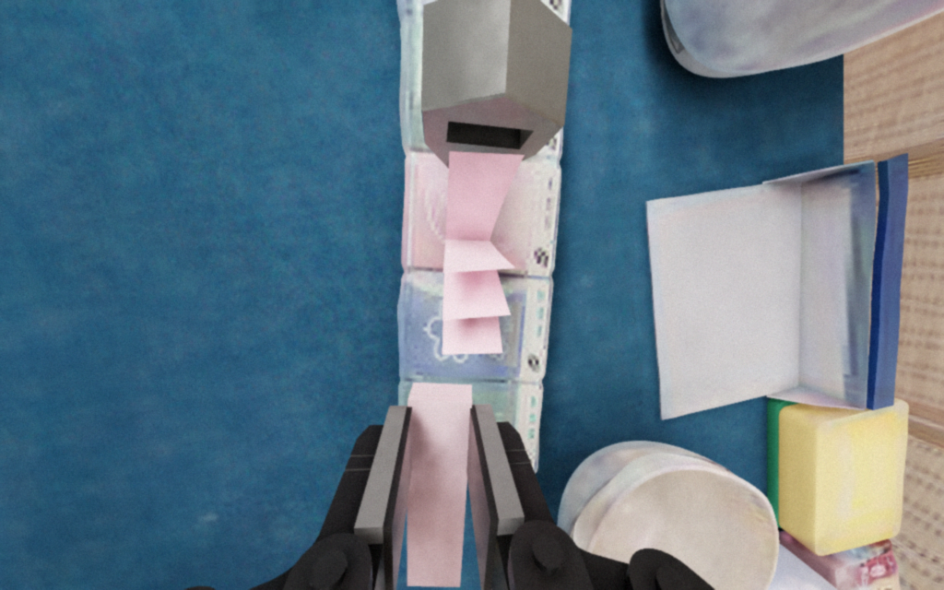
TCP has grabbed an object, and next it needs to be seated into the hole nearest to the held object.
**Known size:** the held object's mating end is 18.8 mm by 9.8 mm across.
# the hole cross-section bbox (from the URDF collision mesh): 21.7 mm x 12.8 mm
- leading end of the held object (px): (441, 392)
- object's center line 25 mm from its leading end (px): (439, 458)
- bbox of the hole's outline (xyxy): [446, 121, 534, 149]
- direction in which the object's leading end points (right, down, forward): [0.06, -0.96, -0.27]
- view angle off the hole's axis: 68°
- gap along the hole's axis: 74.0 mm
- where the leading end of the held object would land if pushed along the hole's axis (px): (450, 137)
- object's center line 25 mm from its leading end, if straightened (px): (438, 466)
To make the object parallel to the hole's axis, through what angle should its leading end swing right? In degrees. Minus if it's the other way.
0
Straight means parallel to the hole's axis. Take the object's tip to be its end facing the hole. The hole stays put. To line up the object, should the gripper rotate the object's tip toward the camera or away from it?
Rotate the tip 8° away from the camera.
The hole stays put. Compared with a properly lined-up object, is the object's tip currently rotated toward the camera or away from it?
The tip is rotated 8° toward the camera.
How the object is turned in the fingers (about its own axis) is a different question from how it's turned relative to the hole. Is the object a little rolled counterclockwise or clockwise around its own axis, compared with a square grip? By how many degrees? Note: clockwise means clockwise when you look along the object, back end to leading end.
counterclockwise, 5°
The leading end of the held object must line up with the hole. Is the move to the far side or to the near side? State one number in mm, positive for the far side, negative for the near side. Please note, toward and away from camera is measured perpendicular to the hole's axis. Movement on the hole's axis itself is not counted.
-1.7
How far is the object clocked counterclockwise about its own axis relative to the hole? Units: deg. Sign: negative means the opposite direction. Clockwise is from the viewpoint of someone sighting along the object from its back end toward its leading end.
+6
